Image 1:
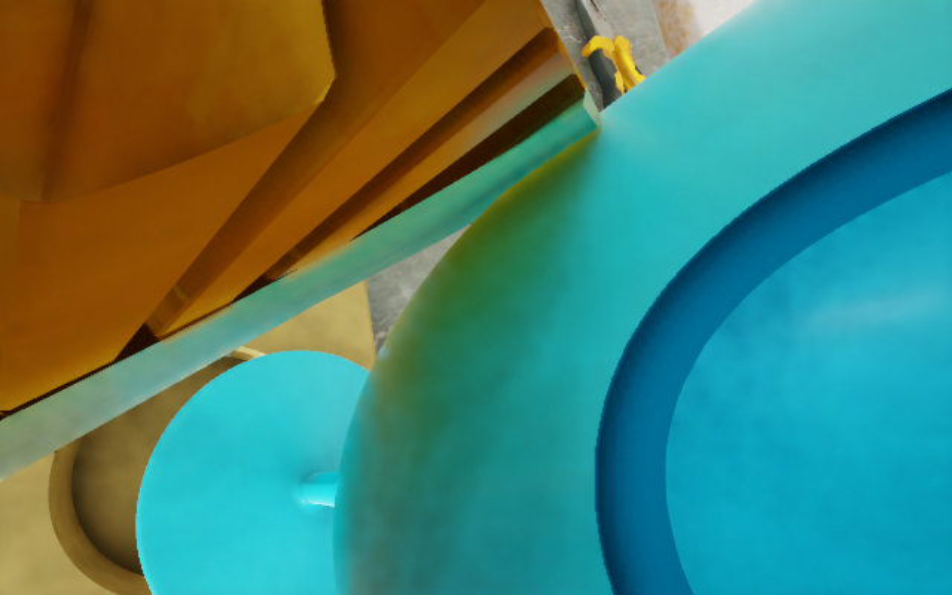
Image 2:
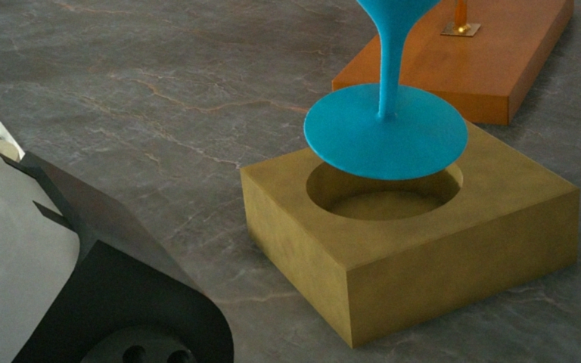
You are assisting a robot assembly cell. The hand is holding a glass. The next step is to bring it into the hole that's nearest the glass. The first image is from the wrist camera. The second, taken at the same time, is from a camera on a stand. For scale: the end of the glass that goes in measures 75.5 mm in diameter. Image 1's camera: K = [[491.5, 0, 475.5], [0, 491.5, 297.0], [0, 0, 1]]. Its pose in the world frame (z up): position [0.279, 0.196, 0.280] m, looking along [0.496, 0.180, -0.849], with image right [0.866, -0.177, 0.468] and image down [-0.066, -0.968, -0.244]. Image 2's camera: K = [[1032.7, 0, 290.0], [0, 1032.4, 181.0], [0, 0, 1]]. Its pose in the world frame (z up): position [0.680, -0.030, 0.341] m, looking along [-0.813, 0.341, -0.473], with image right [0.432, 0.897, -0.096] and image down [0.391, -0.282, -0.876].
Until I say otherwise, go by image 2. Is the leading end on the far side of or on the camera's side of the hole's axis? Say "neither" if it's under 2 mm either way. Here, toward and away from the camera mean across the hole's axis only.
camera's side
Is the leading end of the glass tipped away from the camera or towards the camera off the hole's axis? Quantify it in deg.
away, 10°
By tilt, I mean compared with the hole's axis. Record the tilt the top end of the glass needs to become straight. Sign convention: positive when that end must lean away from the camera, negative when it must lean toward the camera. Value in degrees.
10°
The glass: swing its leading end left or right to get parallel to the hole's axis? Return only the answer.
right
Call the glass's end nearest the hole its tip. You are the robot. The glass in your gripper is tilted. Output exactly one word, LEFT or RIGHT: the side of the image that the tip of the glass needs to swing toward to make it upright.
RIGHT
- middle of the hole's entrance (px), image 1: (206, 464)
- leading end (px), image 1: (303, 487)
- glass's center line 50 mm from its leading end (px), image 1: (397, 491)
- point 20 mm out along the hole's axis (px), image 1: (206, 467)
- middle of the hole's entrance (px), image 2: (383, 180)
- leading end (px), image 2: (385, 130)
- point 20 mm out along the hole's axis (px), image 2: (381, 144)
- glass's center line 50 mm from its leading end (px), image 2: (393, 36)
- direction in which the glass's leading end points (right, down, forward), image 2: [-0.01, 0.78, 0.62]
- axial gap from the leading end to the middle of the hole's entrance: 40 mm
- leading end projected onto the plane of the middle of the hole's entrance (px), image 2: (389, 204)
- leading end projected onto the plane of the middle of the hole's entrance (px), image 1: (283, 477)
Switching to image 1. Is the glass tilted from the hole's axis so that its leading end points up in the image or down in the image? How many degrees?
down, 3°
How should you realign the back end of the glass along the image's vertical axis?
Tilt it down
